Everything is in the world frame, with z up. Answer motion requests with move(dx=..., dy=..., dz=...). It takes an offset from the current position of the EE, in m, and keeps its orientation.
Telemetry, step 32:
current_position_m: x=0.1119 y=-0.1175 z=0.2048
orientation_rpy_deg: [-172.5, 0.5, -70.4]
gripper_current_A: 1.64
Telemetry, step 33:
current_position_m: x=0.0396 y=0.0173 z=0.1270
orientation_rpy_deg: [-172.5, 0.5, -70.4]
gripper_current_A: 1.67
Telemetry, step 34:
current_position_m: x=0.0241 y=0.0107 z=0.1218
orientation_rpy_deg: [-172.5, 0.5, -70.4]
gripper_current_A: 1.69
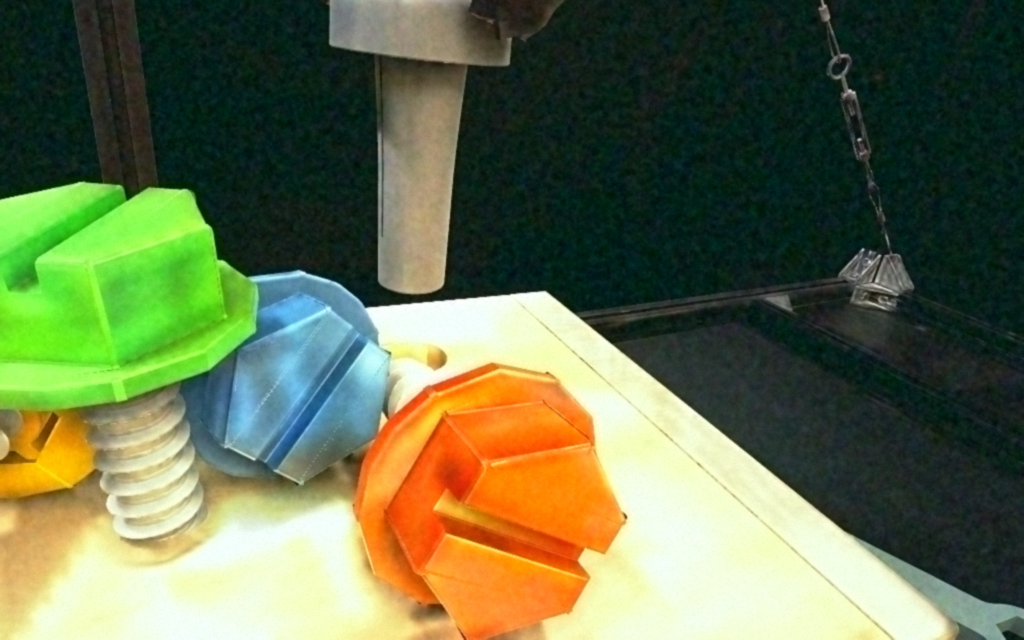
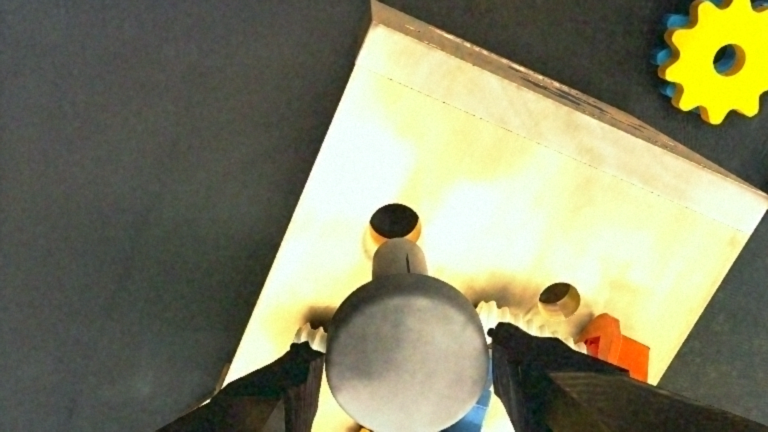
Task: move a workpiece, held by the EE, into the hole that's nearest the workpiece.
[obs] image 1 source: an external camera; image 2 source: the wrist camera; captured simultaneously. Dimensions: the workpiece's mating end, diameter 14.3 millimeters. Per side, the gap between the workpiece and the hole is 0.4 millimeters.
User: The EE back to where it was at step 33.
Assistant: move(dx=0.0155, dy=0.0066, dz=0.0052)
